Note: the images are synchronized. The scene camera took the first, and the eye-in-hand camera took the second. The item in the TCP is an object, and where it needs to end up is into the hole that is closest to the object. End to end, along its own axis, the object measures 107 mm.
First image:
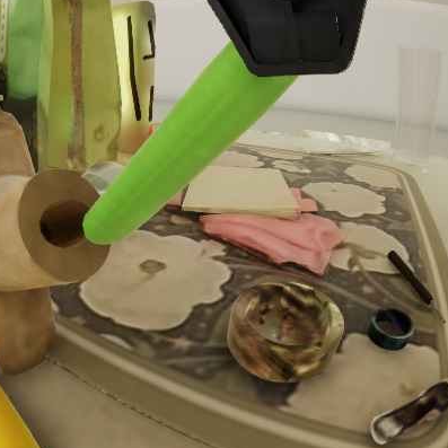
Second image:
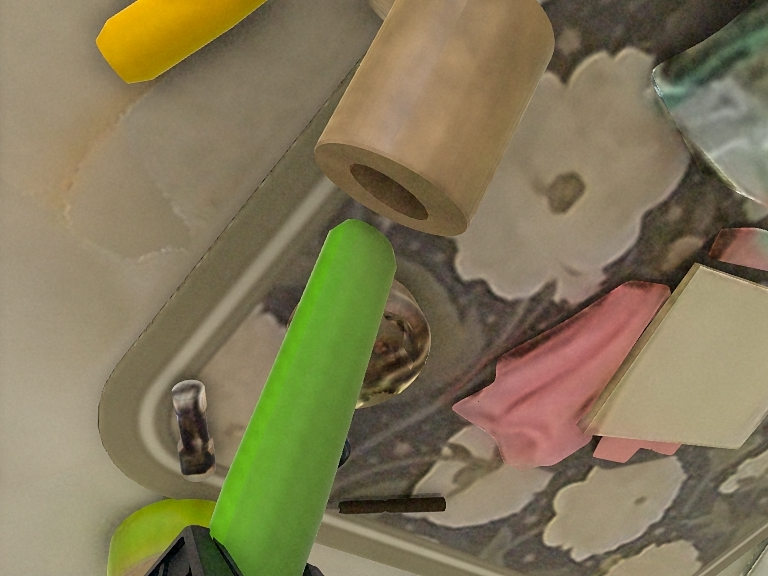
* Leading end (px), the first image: (103, 229)
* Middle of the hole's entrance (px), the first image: (69, 223)
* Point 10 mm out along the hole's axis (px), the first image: (93, 213)
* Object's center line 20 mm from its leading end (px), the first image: (148, 184)
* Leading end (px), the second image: (368, 238)
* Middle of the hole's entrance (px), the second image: (389, 193)
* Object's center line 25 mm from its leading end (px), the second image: (324, 361)
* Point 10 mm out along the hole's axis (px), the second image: (364, 242)
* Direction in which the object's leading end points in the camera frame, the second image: [0.28, -0.85, 0.45]
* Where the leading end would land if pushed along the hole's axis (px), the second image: (386, 202)
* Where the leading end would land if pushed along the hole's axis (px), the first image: (84, 235)
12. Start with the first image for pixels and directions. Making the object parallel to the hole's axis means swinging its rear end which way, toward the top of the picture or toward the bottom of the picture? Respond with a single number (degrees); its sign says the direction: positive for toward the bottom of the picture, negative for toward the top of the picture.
18
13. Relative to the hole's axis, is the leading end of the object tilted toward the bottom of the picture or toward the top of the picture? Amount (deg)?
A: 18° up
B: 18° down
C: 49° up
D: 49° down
B
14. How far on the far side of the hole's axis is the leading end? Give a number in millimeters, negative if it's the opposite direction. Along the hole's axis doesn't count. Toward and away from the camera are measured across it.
3.6
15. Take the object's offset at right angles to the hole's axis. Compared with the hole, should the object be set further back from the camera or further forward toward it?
Further forward
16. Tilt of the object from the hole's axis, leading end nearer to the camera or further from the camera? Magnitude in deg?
5° further
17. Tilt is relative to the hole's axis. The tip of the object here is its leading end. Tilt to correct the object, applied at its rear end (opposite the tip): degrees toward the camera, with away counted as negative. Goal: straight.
-5°
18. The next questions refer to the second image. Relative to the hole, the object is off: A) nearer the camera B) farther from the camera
B
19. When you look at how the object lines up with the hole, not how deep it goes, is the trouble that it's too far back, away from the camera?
Yes
